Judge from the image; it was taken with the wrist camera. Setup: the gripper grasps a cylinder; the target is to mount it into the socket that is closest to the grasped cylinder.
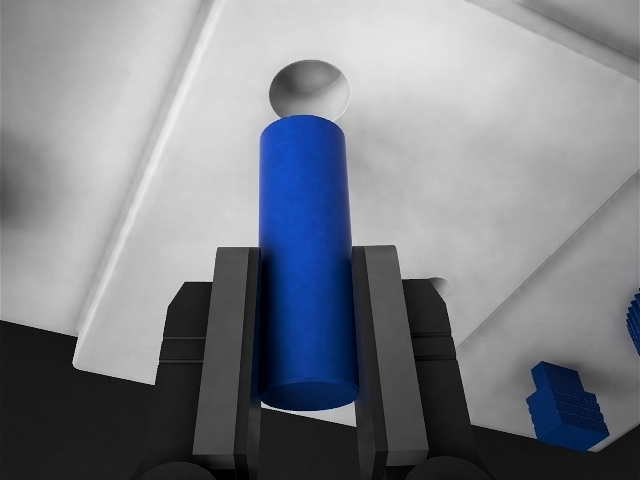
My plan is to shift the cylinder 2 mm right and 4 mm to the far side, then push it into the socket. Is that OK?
Not yet. Tilt the cylinder's tail end 14° to the near side, pivoting on its leading end. Then make that move, and guide it straight in.

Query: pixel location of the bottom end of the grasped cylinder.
(302, 140)

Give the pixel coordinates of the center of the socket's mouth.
(309, 95)

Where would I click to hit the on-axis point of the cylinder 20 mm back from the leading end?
(304, 232)

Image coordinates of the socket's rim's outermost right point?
(350, 93)

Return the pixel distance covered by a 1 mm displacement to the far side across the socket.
4.0

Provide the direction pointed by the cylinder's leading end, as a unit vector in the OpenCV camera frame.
[-0.03, -0.87, 0.49]

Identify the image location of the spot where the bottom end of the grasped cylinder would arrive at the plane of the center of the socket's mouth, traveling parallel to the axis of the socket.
(299, 81)
